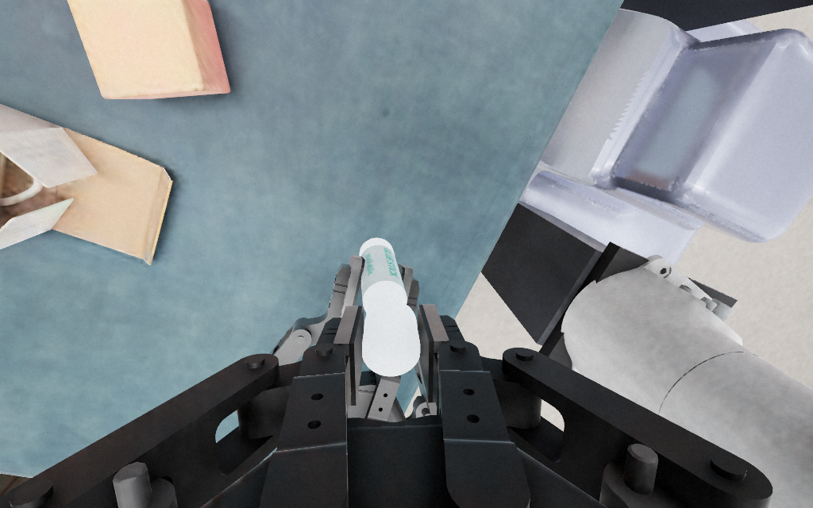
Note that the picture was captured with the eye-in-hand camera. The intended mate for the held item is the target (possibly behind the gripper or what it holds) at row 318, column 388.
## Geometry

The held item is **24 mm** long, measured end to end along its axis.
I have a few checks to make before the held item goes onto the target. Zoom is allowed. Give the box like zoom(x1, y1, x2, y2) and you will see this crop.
zoom(350, 270, 460, 380)
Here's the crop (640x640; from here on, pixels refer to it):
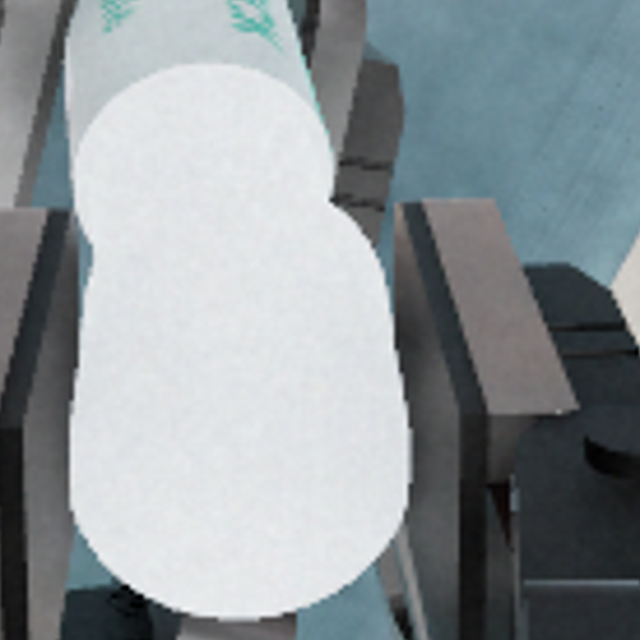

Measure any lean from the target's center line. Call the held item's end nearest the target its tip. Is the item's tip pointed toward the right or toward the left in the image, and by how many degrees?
Toward the right, 4°

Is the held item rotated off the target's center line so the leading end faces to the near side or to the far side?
Far side

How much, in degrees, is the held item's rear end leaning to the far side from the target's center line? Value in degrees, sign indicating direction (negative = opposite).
-6

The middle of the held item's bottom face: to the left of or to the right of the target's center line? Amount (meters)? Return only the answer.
0.001 m right

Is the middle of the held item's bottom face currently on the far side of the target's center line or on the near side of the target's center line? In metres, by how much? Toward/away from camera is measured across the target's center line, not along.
0.002 m to the near side

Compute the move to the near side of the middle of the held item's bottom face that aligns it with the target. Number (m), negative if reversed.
-0.002
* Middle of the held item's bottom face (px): (236, 312)
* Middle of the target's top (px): (222, 280)
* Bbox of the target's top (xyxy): [96, 171, 345, 383]
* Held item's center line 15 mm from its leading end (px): (239, 408)
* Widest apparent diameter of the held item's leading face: 303 px
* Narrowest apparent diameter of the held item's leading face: 271 px
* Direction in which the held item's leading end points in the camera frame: [-0.05, -0.28, 0.96]
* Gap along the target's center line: 0.008 m
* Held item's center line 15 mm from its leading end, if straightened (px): (258, 425)
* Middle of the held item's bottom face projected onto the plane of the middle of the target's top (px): (226, 260)
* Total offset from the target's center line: 0.002 m
